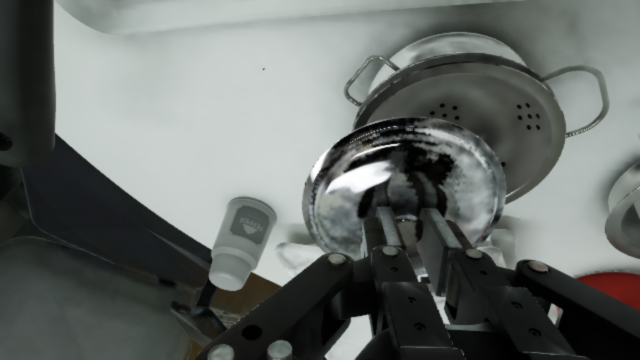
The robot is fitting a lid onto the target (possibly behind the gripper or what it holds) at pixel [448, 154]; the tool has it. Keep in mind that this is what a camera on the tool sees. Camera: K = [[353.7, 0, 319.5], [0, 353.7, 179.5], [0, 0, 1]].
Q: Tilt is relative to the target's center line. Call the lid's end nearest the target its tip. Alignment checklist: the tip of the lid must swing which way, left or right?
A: right
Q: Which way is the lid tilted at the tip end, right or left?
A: Left
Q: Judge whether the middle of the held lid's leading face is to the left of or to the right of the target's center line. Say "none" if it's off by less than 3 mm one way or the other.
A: left
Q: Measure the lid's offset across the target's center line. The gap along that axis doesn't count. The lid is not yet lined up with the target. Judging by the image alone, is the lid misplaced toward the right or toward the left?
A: Toward the left
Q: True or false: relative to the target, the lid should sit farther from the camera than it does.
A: False
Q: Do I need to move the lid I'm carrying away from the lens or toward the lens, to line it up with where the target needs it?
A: I need to move it toward the lens.
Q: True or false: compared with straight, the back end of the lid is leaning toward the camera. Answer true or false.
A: true
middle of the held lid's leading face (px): (400, 207)
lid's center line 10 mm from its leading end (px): (403, 221)
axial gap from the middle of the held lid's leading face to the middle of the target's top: 26.5 mm
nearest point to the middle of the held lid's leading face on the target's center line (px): (453, 193)
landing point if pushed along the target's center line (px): (401, 170)
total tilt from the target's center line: 15°
